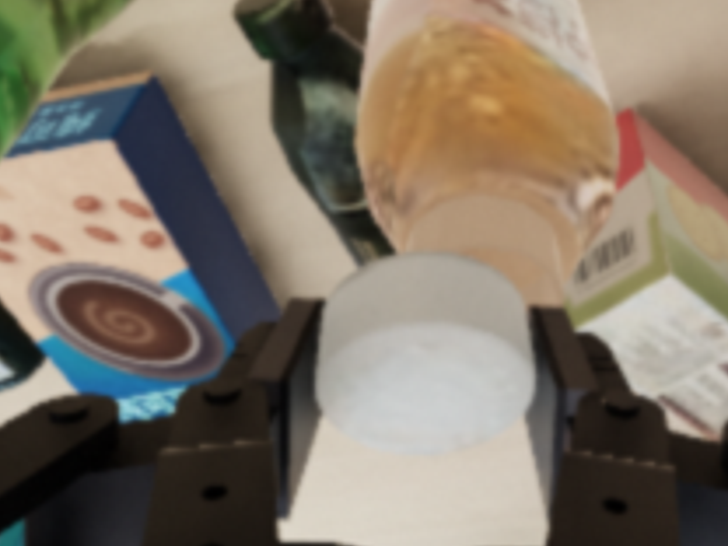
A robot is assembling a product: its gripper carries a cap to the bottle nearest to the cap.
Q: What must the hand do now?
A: Tilt the cap's tail end 5 deg left, pivoting on its leading end. Move the cap 11.5 mm right and 4.1 mm away from the camera. Then push it straight on.
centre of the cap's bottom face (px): (423, 319)
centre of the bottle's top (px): (482, 301)
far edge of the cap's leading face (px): (423, 381)
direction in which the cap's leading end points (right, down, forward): [-0.04, -0.59, 0.81]
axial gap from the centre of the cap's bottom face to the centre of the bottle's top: 8.7 mm
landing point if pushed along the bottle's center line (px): (426, 285)
